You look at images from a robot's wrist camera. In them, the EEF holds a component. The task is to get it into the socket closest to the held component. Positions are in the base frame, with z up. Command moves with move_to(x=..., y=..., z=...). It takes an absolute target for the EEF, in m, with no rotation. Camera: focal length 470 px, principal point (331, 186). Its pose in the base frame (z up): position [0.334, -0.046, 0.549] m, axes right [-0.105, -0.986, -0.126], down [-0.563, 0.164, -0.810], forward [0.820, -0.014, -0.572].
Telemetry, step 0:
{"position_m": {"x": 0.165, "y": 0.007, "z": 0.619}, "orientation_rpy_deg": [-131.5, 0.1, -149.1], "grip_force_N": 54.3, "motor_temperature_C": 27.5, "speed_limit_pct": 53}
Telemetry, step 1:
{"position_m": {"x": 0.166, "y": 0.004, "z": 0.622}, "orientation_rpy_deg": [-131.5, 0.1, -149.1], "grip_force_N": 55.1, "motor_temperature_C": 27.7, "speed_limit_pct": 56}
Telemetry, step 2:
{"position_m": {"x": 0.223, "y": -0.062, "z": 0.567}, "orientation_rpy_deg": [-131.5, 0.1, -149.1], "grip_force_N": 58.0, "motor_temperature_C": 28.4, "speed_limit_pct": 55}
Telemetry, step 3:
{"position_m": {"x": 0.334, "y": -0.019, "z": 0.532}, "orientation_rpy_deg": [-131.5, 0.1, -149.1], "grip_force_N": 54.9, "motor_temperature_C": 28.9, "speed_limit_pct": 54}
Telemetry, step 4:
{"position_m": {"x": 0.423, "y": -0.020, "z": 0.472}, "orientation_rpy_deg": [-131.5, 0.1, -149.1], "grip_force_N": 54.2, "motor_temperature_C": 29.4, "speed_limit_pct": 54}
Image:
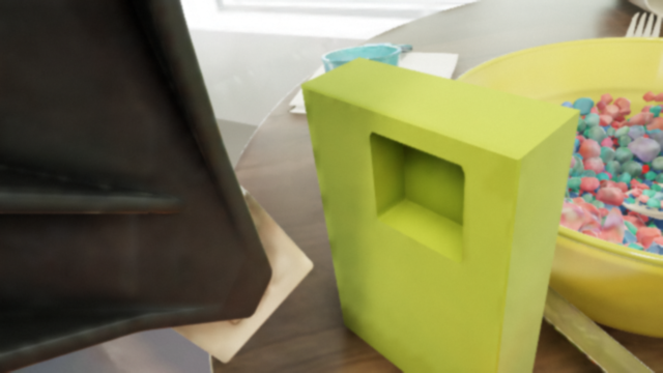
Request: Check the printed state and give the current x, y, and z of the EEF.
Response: {"x": 0.423, "y": -0.020, "z": 0.472}
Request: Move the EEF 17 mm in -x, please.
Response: move_to(x=0.406, y=-0.020, z=0.472)
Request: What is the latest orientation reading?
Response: [-131.5, 0.1, -149.1]
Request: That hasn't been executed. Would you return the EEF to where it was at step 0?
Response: move_to(x=0.165, y=0.007, z=0.619)
